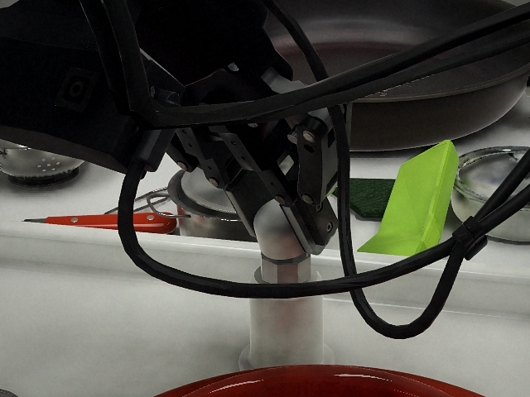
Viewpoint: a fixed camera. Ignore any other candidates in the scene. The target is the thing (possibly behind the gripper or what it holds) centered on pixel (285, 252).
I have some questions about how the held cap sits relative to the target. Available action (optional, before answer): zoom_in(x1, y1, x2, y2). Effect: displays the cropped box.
zoom_in(250, 200, 350, 300)
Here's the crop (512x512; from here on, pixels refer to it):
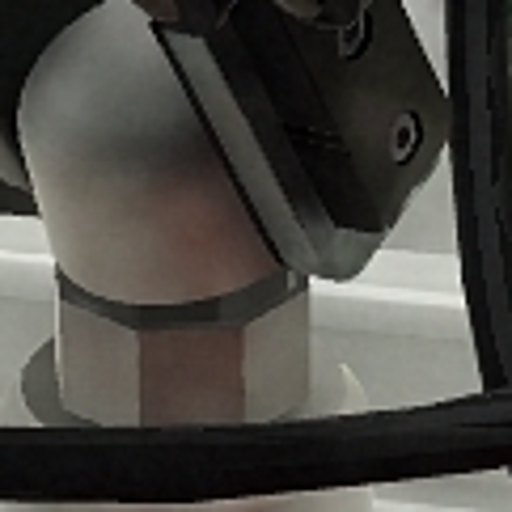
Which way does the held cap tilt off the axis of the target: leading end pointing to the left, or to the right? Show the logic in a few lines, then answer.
Leading end at (204, 191)
10 mm back along its center line: (175, 114)
If it were straight, that would be at (203, 99)
The difference has a component of 28.9 px to the left
At about 10.39 px/mm, that's 28.9 / 10.39 = 2.8 mm
Its back end leans asin(2.8 / 10) = 16° that way, so its leading end points to the right
Final answer: Right
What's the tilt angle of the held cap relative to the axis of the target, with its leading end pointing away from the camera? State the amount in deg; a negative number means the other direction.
+12
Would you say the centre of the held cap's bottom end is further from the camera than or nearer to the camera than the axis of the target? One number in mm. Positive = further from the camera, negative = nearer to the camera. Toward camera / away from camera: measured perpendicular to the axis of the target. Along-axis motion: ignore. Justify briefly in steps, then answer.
Leading end at (204, 191), target at (180, 268)
Gap along the axis ≈ 9.6 mm
Pushed straight on, it lands at (205, 278)
Its miss has a component of 10.0 px nearer to the camera
Scale that way ≈ 4.92 px/mm
Offset = 10.0 / 4.92 = 2.0 mm
Final answer: -2.0
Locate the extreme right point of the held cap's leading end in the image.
(364, 153)
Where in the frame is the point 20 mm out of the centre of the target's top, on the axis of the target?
(178, 86)
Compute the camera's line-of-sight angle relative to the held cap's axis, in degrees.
52 degrees
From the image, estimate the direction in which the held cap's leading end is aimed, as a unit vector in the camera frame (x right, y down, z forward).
[0.30, 0.76, 0.58]
